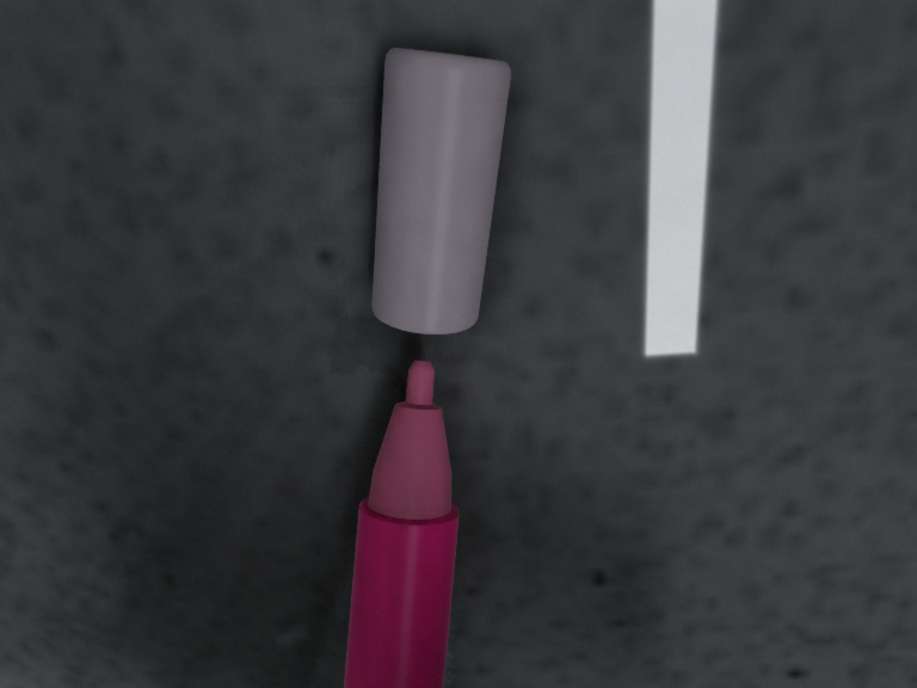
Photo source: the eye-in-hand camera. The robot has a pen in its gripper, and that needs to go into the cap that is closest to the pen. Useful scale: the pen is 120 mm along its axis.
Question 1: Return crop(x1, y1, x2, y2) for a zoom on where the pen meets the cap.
crop(250, 210, 560, 520)
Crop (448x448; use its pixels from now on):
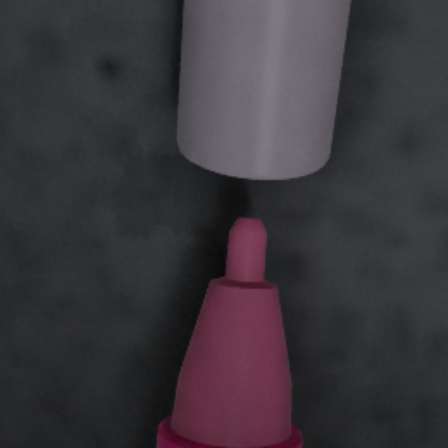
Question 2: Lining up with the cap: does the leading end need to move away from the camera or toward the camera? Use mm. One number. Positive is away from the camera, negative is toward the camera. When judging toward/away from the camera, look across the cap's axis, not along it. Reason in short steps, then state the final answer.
Leading end at (249,218), cap at (253,148)
Gap along the axis ≈ 7.2 mm
Pushed straight in, it lands at (255,156)
Its miss has a component of 8.0 px toward the camera
Scale that way ≈ 3.66 px/mm
Offset = 8.0 / 3.66 = 2.2 mm
=> 2.2
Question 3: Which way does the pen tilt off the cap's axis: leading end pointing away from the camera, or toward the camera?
away
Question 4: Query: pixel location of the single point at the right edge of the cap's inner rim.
(321,154)
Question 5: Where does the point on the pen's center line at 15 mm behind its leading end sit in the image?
(237,357)
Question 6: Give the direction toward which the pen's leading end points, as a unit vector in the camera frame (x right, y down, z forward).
[0.09, -1.00, -0.03]
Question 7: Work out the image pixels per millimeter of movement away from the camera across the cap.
3.6
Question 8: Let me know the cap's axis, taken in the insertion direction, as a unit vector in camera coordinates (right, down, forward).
[0.11, -0.90, -0.42]
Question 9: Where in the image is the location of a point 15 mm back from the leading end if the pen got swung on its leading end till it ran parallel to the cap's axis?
(238,335)
